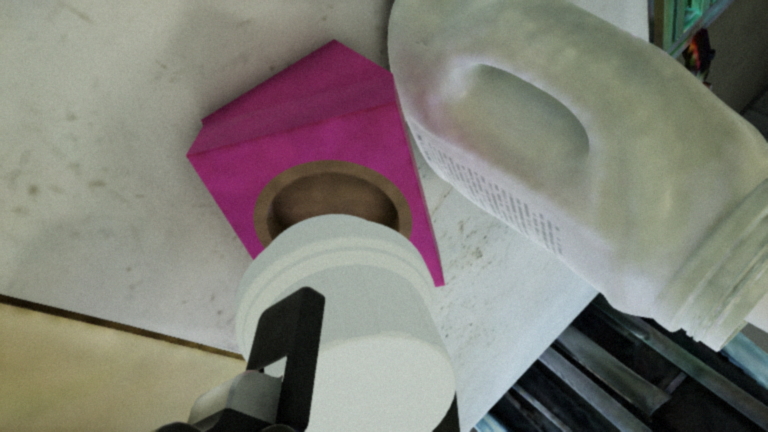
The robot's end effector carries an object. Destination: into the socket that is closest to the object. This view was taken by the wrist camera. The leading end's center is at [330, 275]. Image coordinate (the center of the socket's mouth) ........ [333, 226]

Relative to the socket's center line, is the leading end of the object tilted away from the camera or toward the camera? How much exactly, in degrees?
11° away
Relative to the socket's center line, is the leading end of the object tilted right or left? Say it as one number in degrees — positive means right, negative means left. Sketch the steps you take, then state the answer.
Leading end at [330, 275]
50 mm back along its center line: [353, 370]
If it were straight, that would be at [319, 390]
The difference has a component of 31.3 px right
At about 3.15 px/mm, that's 31.3 / 3.15 = 9.9 mm
Its back end leans asin(9.9 / 50) = 11° that way, so its leading end points left
So: -11
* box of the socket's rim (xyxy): [267, 172, 399, 272]
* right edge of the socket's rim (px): [398, 232]
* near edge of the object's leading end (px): [332, 213]
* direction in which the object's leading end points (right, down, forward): [-0.25, -0.49, 0.84]
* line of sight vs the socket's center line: 41°
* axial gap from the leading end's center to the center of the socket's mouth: 30.0 mm
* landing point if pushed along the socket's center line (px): [334, 227]
